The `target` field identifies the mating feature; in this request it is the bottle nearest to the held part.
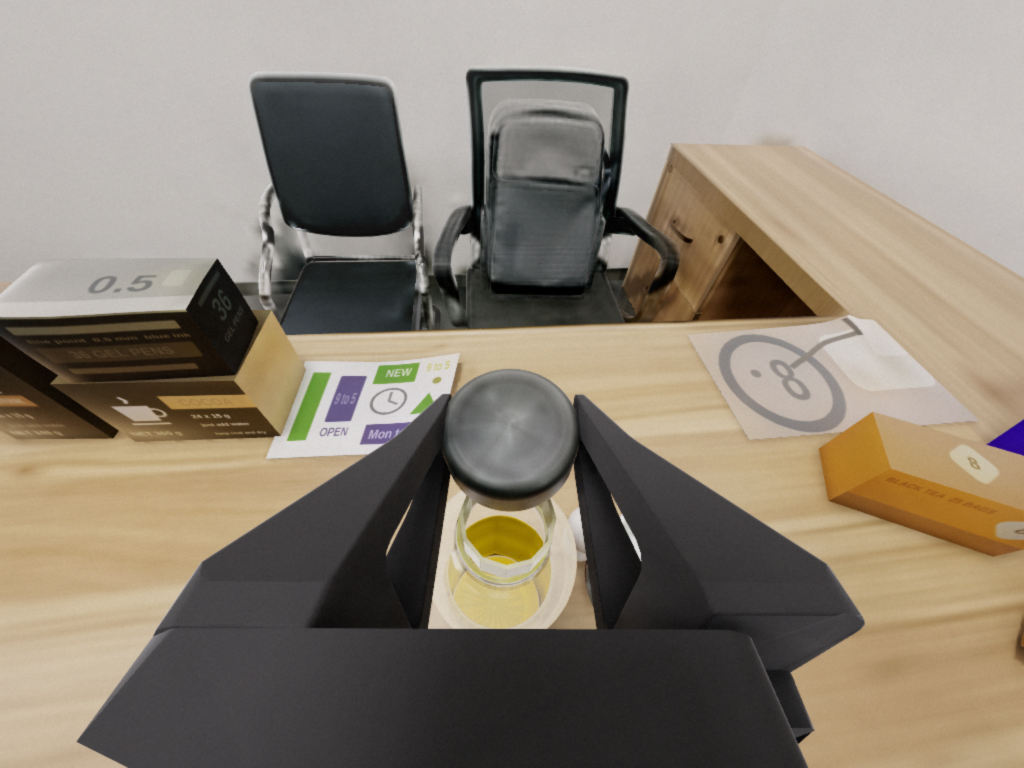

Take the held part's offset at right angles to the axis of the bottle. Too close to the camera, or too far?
Too far.
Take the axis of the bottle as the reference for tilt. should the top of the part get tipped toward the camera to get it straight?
no
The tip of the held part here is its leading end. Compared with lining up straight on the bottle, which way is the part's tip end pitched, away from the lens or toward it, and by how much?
Away from the lens, 8°
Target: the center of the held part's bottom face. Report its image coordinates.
(510, 446)
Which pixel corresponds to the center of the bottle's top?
(507, 516)
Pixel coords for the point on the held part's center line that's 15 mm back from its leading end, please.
(509, 427)
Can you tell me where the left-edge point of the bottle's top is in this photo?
(459, 509)
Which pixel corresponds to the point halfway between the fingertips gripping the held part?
(512, 408)
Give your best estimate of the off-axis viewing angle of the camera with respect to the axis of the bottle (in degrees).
19 degrees
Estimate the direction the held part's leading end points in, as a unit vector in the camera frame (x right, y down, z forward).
[0.01, 0.52, 0.85]
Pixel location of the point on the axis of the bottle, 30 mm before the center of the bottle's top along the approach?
(512, 482)
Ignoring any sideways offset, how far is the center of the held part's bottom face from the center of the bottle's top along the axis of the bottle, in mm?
29.3 mm
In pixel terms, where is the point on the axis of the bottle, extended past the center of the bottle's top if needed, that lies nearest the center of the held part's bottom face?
(512, 483)
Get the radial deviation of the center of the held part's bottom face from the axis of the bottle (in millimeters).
12.7 mm
